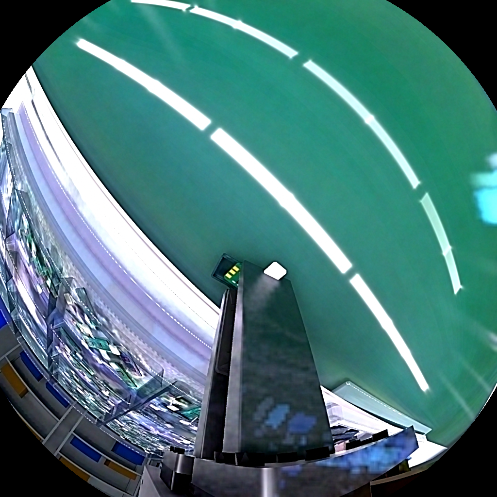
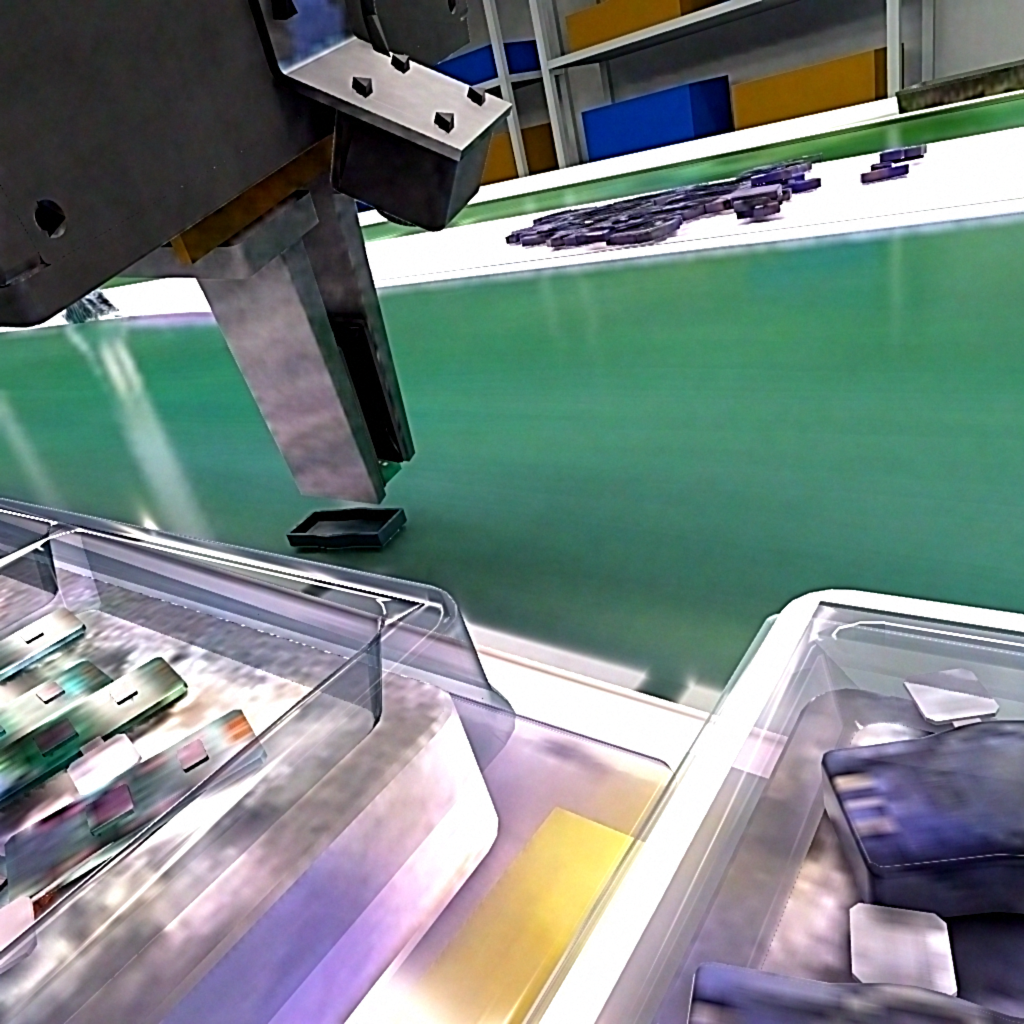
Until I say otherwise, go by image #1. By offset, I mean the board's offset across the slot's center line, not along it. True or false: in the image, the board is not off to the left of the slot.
True
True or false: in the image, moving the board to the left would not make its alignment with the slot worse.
True
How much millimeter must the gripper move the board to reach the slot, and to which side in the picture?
6.6 mm to the left
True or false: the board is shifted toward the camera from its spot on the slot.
True
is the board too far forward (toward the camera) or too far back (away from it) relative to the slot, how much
too far forward, 3.5 mm
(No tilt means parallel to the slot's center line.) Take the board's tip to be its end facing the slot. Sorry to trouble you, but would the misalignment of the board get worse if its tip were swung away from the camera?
No
